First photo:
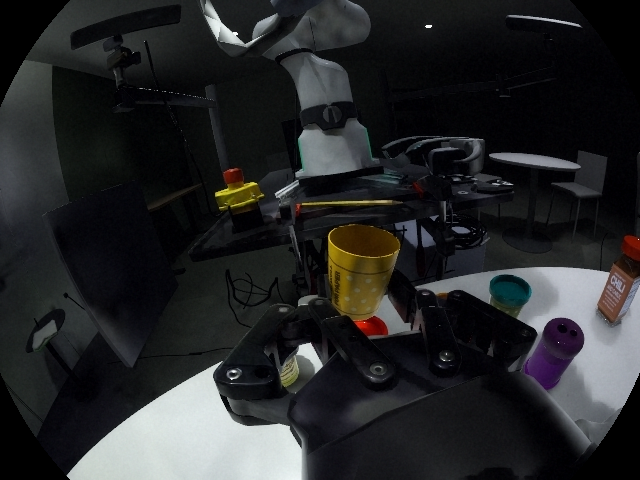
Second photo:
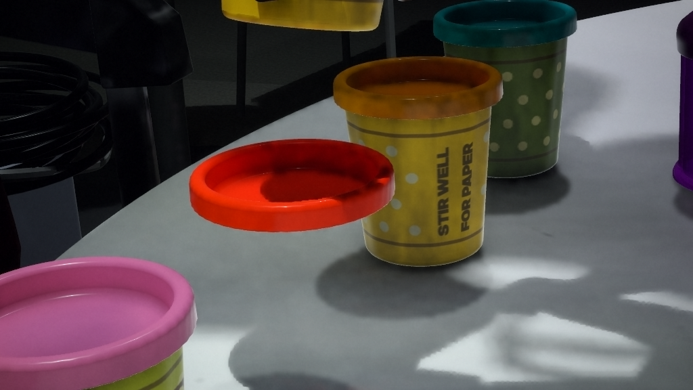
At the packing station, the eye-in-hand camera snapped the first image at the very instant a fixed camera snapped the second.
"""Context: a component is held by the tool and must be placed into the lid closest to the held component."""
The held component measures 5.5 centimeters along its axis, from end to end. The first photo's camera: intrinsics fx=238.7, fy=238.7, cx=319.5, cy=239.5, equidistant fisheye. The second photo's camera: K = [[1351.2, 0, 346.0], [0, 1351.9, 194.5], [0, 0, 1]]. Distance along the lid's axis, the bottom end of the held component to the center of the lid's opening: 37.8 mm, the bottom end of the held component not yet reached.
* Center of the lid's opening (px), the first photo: [358, 332]
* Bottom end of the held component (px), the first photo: [354, 304]
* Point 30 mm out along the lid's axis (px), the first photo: [355, 306]
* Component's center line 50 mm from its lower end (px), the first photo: [363, 246]
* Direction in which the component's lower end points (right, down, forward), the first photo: [-0.05, 0.89, 0.45]
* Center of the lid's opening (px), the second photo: [291, 170]
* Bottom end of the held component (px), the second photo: [299, 24]
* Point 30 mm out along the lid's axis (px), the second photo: [282, 53]
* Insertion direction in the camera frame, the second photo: [0.06, 0.94, 0.35]
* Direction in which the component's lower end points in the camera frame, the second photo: [-0.10, 0.98, 0.18]
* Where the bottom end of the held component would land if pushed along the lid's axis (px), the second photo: [310, 174]
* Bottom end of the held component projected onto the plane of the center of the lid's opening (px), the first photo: [358, 337]
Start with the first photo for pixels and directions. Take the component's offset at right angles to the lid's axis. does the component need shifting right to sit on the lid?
yes
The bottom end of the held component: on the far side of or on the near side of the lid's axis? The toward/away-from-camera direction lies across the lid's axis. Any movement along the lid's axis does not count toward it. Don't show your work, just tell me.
Near side
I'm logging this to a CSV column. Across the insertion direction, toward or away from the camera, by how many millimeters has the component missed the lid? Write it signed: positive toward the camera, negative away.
6.0
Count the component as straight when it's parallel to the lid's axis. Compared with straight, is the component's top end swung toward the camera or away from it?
The top end is swung toward the camera.
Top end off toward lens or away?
toward
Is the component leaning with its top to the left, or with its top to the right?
Top to the right
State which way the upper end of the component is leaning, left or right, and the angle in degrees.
Right, 13 degrees
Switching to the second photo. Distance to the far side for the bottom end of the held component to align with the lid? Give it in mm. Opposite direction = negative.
4.1
